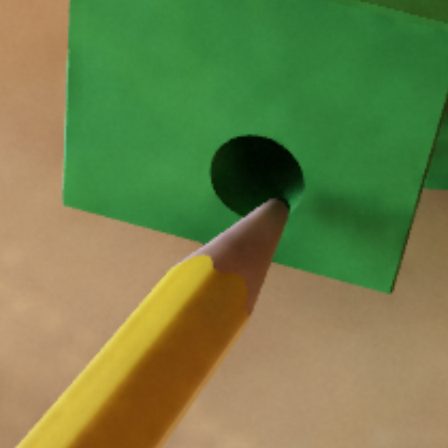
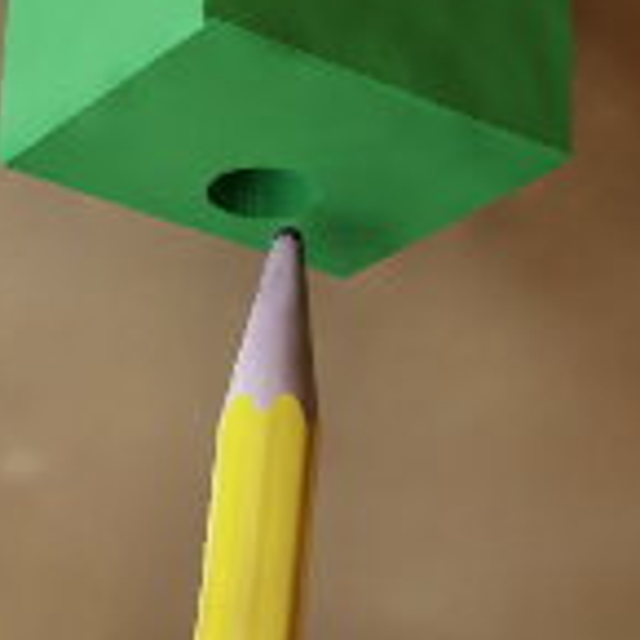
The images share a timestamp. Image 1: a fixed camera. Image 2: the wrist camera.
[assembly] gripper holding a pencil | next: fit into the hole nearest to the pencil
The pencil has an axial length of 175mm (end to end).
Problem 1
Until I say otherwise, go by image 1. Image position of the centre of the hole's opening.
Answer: [257, 179]
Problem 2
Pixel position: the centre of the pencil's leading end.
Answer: [282, 204]
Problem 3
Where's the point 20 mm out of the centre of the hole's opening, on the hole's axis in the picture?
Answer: [191, 330]
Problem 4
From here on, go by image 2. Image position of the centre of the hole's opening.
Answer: [264, 193]
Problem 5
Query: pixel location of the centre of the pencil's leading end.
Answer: [290, 228]
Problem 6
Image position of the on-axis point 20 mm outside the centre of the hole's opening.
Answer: [253, 456]
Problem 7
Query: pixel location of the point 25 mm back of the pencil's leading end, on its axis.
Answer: [254, 535]
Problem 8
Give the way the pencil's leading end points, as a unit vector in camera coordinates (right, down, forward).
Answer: [0.08, -0.86, 0.50]
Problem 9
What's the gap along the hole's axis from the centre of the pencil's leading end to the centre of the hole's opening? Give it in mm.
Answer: 2 mm
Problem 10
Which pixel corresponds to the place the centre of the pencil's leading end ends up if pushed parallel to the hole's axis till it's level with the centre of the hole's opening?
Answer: [290, 206]
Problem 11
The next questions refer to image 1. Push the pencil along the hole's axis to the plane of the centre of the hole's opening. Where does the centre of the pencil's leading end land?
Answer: [287, 192]
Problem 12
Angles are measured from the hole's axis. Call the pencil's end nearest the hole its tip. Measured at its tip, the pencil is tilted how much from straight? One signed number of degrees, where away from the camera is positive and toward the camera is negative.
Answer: +4°
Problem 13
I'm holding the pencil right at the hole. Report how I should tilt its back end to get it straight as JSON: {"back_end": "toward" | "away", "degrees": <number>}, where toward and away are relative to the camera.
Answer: {"back_end": "away", "degrees": 4}
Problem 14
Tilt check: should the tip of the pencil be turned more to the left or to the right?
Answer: left
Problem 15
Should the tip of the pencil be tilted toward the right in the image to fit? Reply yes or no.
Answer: no
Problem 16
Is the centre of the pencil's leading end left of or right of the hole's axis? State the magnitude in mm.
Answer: Right, 3 mm
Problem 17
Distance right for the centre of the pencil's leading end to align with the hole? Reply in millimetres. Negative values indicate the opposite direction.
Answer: -3
